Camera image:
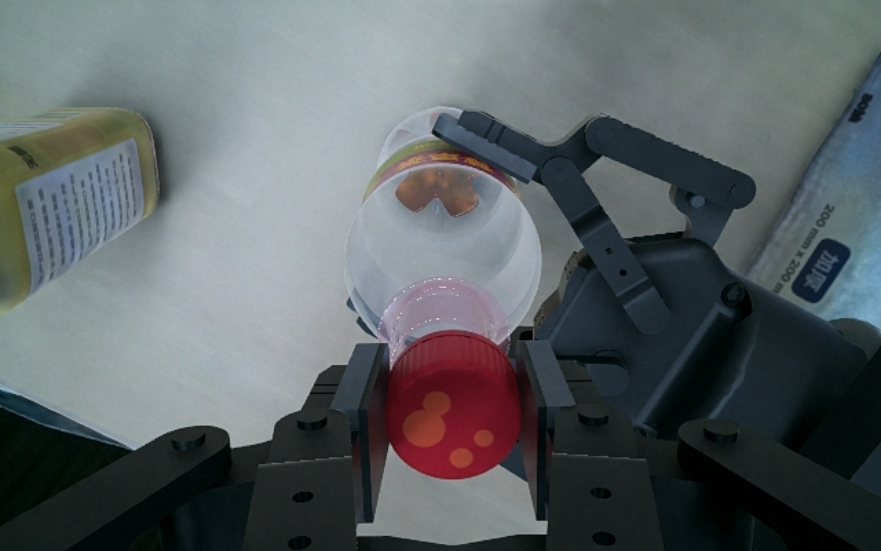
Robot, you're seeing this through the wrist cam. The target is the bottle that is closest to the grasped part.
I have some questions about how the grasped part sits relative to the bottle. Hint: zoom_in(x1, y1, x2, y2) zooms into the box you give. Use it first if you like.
zoom_in(350, 270, 560, 480)
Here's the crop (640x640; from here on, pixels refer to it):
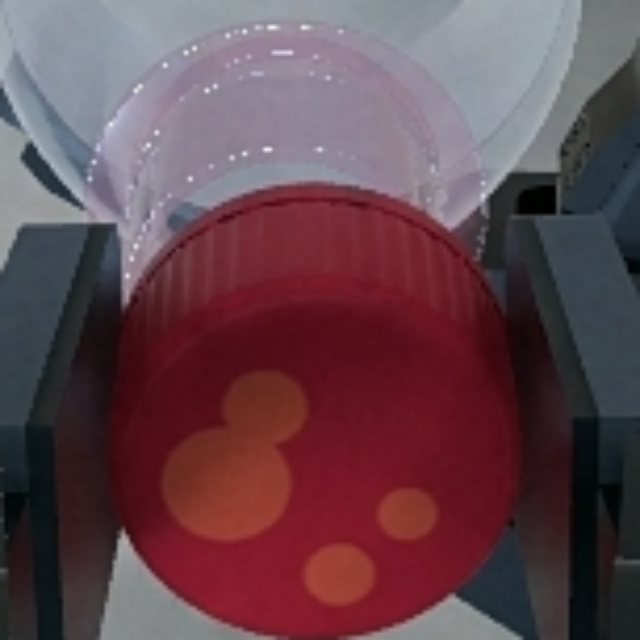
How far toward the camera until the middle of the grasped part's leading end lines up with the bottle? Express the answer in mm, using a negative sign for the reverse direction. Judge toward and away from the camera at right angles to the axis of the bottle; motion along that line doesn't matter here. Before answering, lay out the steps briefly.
Leading end at (312, 360), bottle at (286, 297)
Gap along the axis ≈ 1.9 mm
Pushed straight on, it lands at (312, 348)
Its miss has a component of 52.2 px away from the camera
Scale that way ≈ 11.89 px/mm
Offset = 52.2 / 11.89 = 4.4 mm
Answer: 4.4
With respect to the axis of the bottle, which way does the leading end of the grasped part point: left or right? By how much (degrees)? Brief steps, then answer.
Leading end at (312, 360)
10 mm back along its center line: (315, 430)
If it were straight, that would be at (317, 429)
The difference has a component of 2.3 px left
At about 14.13 px/mm, that's 2.3 / 14.13 = 0.2 mm
Its back end leans asin(0.2 / 10) = 1° that way, so its leading end points right
Answer: 1° right
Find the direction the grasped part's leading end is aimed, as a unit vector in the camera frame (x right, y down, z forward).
[0.00, -0.34, 0.94]
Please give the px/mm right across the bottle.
13.3
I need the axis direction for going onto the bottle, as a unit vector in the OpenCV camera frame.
[-0.02, -0.34, 0.94]
